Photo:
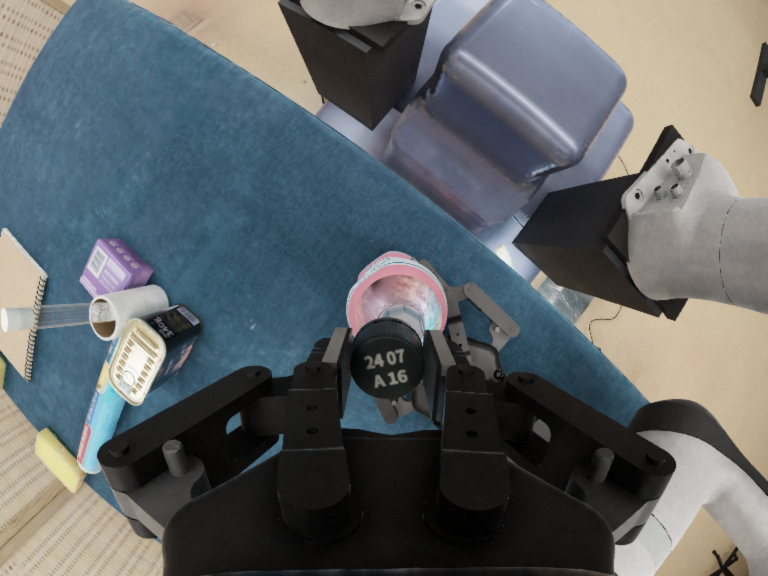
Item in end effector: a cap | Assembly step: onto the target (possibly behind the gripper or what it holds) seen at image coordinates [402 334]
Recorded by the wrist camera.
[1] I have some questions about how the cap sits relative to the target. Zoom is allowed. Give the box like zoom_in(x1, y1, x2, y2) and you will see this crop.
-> zoom_in(330, 290, 460, 420)
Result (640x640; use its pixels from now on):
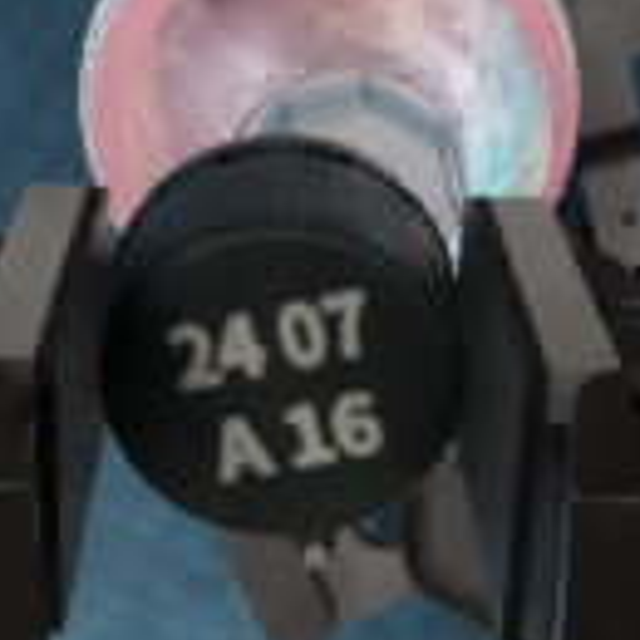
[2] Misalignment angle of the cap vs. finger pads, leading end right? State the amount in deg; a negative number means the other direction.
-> 0
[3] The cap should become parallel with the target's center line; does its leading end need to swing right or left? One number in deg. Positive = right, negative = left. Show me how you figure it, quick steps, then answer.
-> Leading end at (282, 294)
10 mm back along its center line: (283, 343)
If it were straight, that would be at (285, 330)
The difference has a component of 3.8 px left
At about 11.81 px/mm, that's 3.8 / 11.81 = 0.3 mm
Its back end leans asin(0.3 / 10) = 2° that way, so its leading end points right
So: -2
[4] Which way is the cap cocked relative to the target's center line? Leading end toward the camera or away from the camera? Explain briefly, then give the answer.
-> Leading end at (282, 294)
10 mm back along its center line: (283, 343)
If it were straight, that would be at (285, 330)
The difference has a component of 12.4 px away from the camera
At about 11.09 px/mm, that's 12.4 / 11.09 = 1.1 mm
Its back end leans asin(1.1 / 10) = 6° that way, so its leading end points toward the camera
So: toward
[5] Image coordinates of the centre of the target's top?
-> (354, 221)
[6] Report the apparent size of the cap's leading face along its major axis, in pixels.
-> 345 px
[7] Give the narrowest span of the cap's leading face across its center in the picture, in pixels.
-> 311 px
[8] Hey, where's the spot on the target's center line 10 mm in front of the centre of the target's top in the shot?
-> (360, 248)
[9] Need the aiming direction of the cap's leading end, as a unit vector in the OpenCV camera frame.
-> [0.01, -0.26, 0.97]
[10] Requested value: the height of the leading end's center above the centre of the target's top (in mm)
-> 24.3 mm
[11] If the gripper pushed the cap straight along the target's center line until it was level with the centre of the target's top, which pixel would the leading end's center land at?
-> (278, 222)
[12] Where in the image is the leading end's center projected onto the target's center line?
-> (370, 293)
